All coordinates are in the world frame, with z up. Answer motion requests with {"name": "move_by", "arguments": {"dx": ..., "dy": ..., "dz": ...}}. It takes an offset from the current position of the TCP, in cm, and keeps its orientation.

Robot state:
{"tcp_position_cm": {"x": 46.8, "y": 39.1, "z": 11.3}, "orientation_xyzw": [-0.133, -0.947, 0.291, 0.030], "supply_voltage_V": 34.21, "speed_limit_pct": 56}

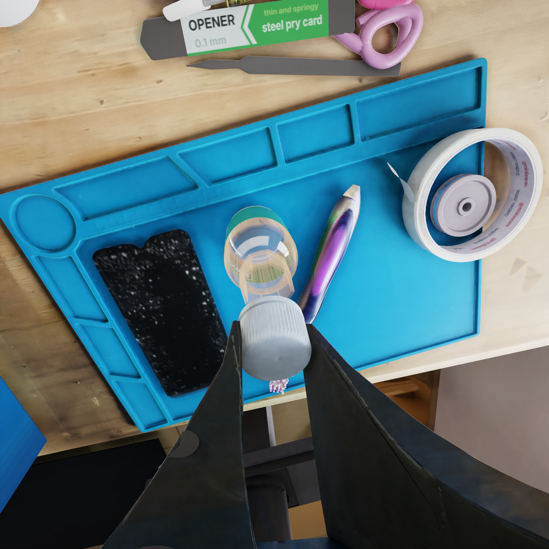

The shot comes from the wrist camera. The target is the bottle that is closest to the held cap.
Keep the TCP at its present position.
{"name": "move_by", "arguments": {"dx": 0.0, "dy": 0.0, "dz": 0.0}}
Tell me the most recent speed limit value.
56%
